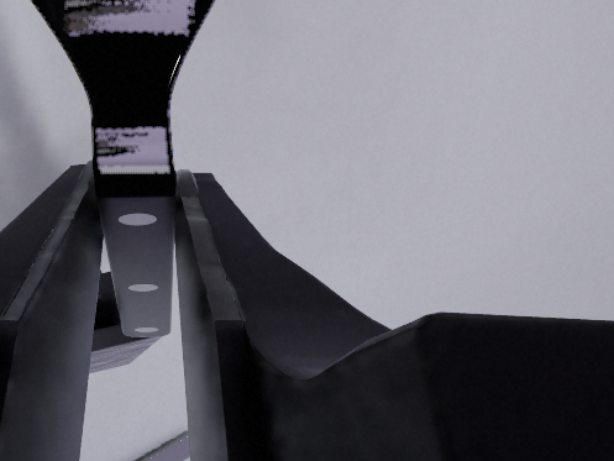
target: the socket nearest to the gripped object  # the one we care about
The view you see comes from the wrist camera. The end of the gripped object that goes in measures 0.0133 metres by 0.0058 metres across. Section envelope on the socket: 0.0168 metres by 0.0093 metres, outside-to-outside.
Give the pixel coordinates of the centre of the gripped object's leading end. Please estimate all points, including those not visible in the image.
(146, 327)

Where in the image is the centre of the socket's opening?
(110, 308)

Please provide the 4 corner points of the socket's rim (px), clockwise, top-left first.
(77, 298), (134, 286), (143, 318), (85, 332)

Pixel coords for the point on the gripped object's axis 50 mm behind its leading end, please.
(143, 283)

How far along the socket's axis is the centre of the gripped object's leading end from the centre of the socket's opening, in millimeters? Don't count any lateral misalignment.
Unclear when looking along the axis: probably 0 to 6 mm. A look from the side would help.

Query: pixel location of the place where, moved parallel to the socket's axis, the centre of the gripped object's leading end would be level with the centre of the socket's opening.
(145, 329)

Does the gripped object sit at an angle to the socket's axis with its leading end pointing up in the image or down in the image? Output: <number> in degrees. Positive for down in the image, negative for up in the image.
0.4

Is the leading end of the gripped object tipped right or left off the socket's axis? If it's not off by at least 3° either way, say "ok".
Right

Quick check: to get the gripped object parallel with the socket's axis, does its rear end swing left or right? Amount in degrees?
Right, 12.3°

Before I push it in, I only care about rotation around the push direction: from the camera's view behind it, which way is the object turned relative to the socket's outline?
Clockwise

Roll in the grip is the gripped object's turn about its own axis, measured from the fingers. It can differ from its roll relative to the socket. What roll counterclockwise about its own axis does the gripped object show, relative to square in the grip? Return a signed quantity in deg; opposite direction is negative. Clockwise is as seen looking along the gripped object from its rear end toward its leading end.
1.7

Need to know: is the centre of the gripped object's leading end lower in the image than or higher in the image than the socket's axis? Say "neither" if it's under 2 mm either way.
Lower

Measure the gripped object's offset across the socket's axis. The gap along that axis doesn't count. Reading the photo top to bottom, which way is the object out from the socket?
Toward the bottom
